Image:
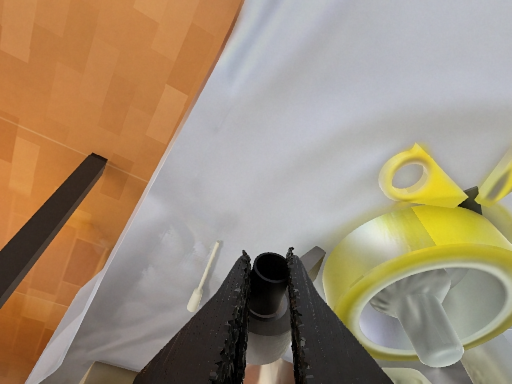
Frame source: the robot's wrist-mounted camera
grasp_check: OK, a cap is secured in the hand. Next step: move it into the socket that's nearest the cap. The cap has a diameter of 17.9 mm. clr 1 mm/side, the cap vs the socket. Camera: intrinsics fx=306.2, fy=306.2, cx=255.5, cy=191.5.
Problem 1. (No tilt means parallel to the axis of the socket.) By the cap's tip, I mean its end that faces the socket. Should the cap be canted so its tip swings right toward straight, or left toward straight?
Right
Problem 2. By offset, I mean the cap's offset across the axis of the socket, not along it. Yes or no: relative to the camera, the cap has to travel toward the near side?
No
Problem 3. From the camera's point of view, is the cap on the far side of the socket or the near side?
The near side
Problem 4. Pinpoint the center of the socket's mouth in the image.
x=264, y=300
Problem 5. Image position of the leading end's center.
x=262, y=300
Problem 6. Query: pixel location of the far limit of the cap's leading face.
x=266, y=286
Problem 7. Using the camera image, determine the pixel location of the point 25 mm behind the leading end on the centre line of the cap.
x=272, y=266
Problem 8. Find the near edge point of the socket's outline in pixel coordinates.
x=260, y=316
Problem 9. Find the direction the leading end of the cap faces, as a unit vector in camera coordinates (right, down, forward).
[-0.18, 0.81, 0.56]
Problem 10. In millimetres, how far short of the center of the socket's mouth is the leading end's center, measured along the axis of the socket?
1.8 mm
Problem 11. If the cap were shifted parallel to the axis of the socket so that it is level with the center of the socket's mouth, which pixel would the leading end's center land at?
x=262, y=302
